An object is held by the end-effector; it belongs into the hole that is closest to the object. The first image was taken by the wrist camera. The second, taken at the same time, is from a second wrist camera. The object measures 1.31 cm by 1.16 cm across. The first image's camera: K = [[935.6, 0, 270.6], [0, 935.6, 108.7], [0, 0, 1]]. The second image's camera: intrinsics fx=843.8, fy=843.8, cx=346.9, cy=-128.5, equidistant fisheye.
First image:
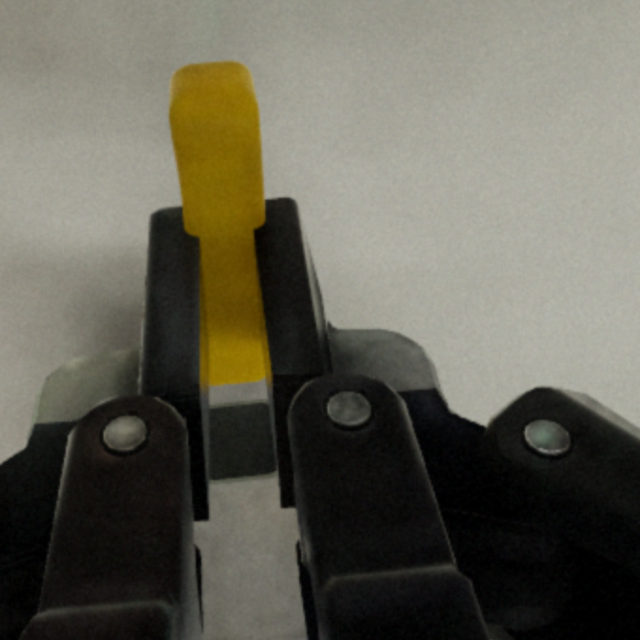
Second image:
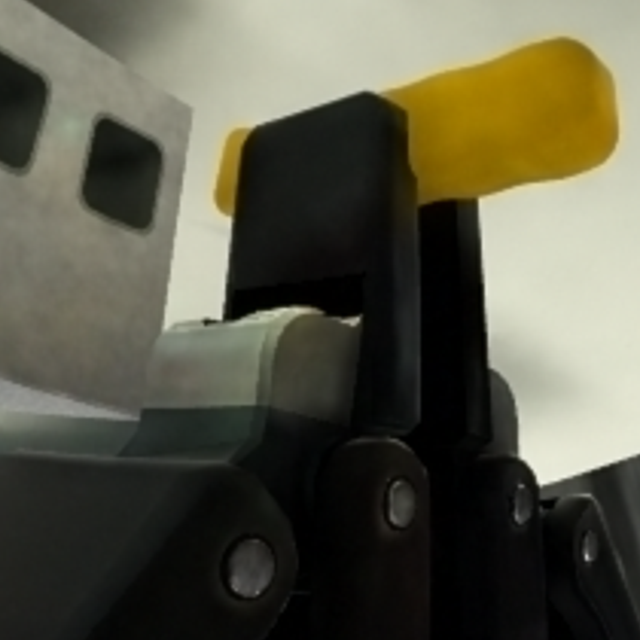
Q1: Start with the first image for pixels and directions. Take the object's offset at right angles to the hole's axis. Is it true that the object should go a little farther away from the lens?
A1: Yes

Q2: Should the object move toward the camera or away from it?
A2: away

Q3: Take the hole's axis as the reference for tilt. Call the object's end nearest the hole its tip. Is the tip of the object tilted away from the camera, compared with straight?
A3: Yes

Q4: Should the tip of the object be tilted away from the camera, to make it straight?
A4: No
